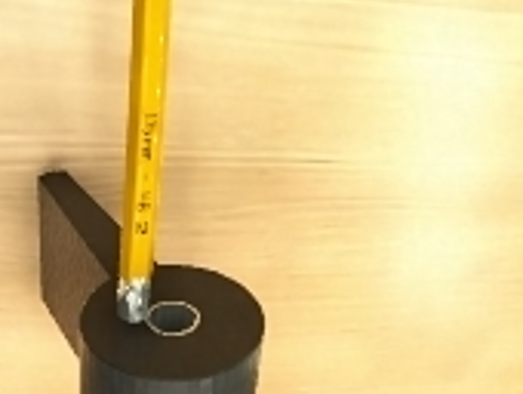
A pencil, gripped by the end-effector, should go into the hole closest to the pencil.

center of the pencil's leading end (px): [132, 311]
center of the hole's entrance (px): [172, 317]
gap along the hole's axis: 1.8 mm
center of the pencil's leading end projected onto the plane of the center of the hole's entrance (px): [132, 317]
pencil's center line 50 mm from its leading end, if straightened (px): [137, 134]
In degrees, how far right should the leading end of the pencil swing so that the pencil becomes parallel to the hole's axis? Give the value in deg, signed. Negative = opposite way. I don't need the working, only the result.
2
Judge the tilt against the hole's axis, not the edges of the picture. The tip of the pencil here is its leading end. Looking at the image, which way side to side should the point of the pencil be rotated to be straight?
Right
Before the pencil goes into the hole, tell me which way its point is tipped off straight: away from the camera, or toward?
Away
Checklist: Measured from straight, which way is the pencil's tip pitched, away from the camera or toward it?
The tip is pitched 4° away from the camera.
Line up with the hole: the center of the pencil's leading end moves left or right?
right
